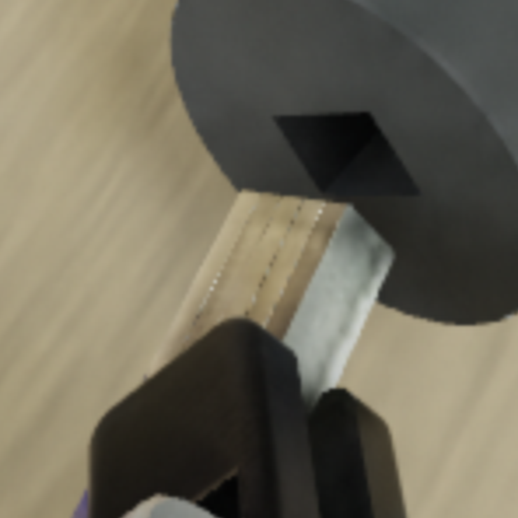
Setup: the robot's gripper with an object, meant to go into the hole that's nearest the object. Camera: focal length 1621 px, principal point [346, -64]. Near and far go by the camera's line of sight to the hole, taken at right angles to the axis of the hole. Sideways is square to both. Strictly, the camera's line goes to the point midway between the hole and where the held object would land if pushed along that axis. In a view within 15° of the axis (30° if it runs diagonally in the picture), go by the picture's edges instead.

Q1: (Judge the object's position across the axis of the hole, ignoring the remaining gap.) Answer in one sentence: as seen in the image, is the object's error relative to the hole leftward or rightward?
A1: Its error is rightward.
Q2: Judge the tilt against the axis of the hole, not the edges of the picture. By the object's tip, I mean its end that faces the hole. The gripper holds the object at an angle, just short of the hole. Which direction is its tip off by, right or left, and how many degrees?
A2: Left, 15 degrees
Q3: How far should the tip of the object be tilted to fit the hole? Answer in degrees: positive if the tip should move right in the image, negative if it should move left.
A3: +15°
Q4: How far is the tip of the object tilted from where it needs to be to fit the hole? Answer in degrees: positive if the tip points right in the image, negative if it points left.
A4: -15°
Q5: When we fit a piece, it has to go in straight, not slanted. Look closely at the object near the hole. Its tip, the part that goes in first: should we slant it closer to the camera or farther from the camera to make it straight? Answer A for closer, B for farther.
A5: B
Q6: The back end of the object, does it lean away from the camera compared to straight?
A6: Yes
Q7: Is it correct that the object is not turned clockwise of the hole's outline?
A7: No
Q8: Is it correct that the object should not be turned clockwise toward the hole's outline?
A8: Yes
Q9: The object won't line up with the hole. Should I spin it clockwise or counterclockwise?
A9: Spin it 11° counterclockwise.
